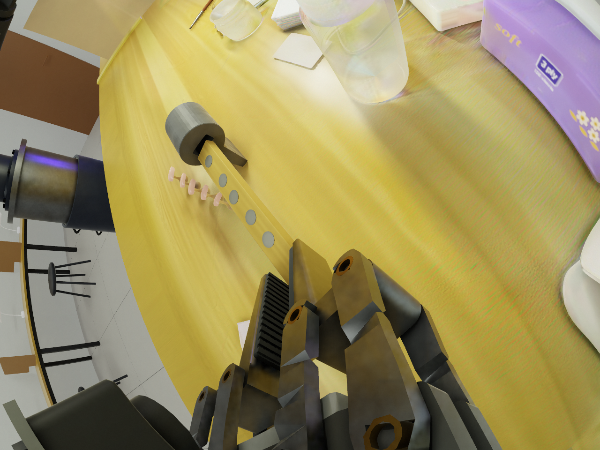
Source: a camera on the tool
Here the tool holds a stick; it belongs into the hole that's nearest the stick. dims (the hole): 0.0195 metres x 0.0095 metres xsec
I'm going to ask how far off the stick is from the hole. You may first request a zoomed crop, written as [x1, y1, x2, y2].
[160, 120, 260, 220]
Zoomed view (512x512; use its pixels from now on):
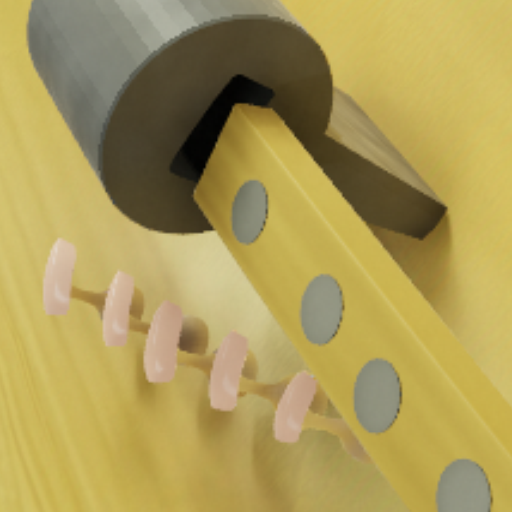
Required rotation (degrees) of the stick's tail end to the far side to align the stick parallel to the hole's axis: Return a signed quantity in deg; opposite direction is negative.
2
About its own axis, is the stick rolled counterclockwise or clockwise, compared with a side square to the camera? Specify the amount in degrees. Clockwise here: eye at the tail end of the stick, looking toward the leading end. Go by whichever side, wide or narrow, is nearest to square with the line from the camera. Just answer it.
counterclockwise, 36°
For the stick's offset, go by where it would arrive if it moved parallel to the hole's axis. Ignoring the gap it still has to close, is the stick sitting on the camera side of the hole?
No
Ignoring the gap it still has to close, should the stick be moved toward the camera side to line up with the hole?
Yes
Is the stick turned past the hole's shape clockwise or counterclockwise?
counterclockwise
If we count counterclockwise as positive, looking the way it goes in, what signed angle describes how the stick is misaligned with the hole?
13°
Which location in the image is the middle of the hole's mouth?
[220, 130]
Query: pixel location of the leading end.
[231, 152]
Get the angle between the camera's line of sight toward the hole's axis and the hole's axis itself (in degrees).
41°
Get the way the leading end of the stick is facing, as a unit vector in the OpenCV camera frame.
[-0.60, -0.69, 0.41]
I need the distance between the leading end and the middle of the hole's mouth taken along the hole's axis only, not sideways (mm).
2.2 mm
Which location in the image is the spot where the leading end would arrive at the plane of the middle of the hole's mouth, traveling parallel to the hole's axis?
[226, 144]
